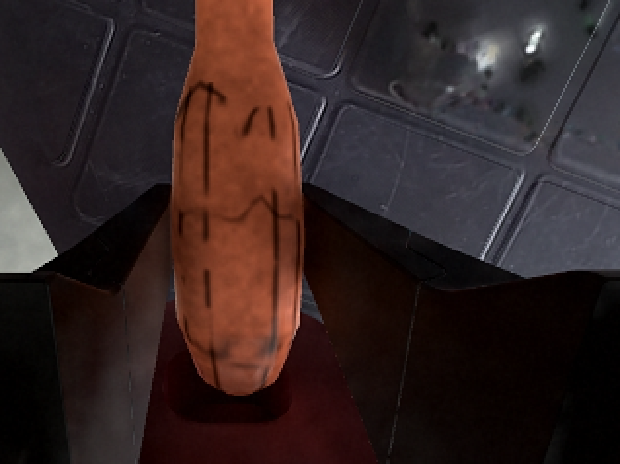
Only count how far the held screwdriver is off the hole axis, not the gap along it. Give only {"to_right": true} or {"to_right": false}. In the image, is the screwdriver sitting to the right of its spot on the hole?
{"to_right": true}
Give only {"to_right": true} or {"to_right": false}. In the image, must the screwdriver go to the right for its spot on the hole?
{"to_right": false}
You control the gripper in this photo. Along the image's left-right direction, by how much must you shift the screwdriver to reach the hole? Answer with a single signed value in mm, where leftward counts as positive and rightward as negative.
+2.8 mm
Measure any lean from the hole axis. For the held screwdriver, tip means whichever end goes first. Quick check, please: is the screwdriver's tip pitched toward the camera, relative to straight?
Yes
